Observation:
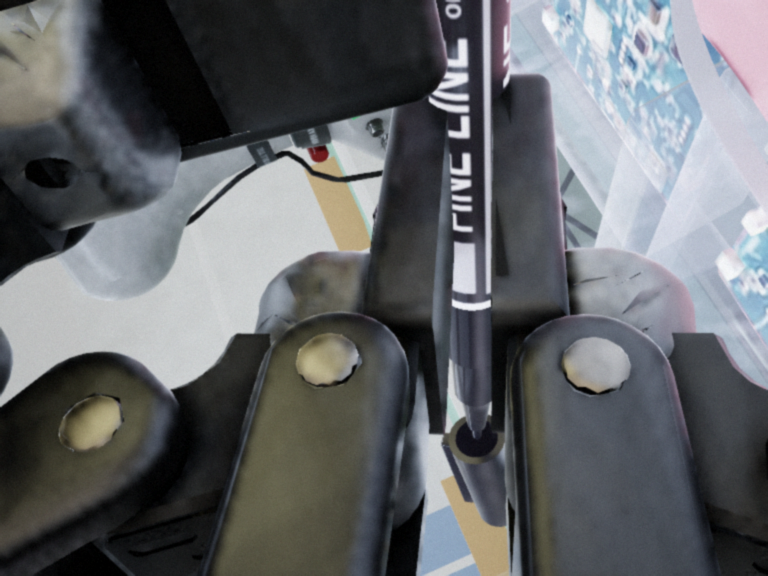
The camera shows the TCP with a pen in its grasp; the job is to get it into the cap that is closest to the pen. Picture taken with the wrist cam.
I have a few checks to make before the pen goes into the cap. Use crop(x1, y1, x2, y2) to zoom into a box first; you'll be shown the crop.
crop(390, 330, 560, 500)
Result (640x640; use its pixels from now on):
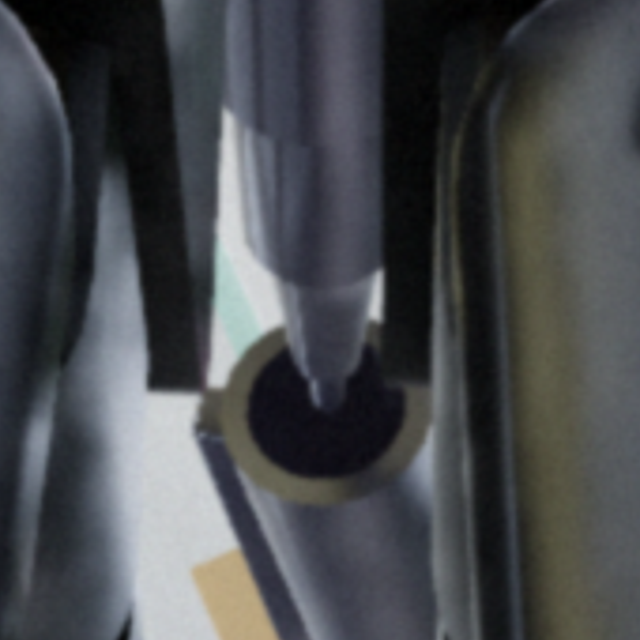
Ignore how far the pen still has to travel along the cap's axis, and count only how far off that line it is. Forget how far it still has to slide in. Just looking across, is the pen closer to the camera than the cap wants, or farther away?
closer
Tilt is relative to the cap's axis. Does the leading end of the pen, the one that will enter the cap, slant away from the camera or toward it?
toward
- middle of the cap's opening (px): (325, 406)
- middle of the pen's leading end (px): (328, 407)
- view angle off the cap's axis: 29.6°
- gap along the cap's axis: 3 mm
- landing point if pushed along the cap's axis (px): (337, 434)
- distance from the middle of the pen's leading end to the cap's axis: 2 mm
